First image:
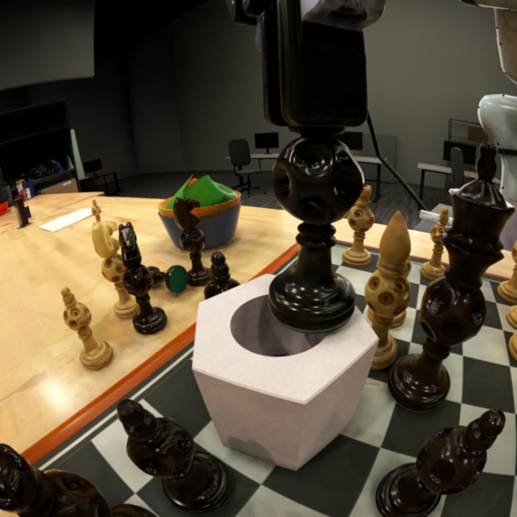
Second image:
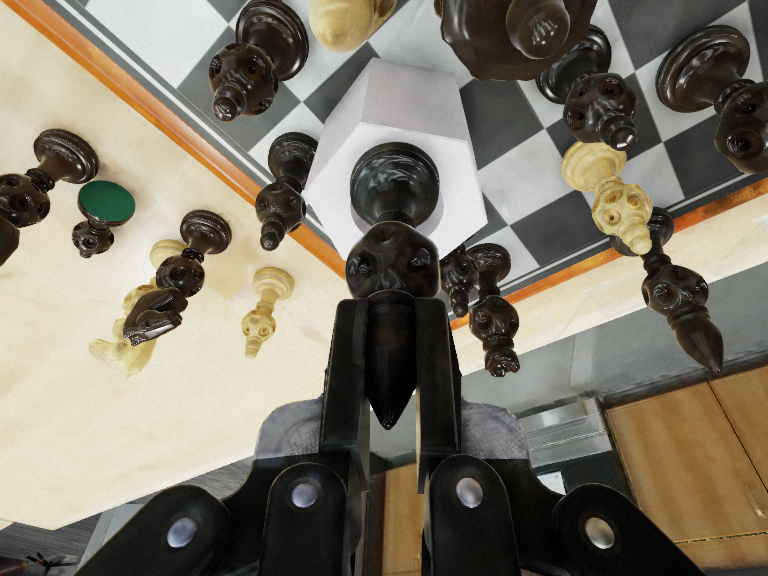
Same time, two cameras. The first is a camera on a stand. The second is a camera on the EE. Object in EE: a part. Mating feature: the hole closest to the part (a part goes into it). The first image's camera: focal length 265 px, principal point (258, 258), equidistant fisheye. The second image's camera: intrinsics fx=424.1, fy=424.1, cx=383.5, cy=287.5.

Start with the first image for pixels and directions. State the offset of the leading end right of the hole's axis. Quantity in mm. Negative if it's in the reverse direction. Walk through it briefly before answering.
Leading end at (312, 305), hole at (280, 320)
Gap along the axis ≈ 2.5 mm
Pushed straight in, it lands at (311, 310)
Its miss has a component of 31.2 px right
Scale that way ≈ 2.74 px/mm
Offset = 31.2 / 2.74 = 11.4 mm
Answer: +11.4
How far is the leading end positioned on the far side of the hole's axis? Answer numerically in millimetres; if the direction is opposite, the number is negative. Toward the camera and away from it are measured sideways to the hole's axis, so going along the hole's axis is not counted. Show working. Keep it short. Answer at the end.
The first image: leading end at (312, 305), hole at (280, 320)
The second image: leading end at (395, 182), hole at (397, 209)
Let g be the gap along the axis, d the offset away from the first image's camera, and s the offset to the right in the first image
s ≈ 11.4 mm
In the first image it looks 5.2 mm out along the axis: 0.77 g + 0.64 d - 0.05 s = 5.2
In the second image it looks -1.0 mm across the axis (right is positive): -0.92 d + 0.4 s = -1.0
Solving: g = 2.5 mm, d = 6.0 mm
Answer: +6.0
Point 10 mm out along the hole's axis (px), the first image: (279, 297)
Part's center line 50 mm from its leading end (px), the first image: (318, 164)
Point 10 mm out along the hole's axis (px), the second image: (396, 225)
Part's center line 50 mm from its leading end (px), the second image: (393, 283)
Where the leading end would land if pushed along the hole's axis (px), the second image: (395, 178)
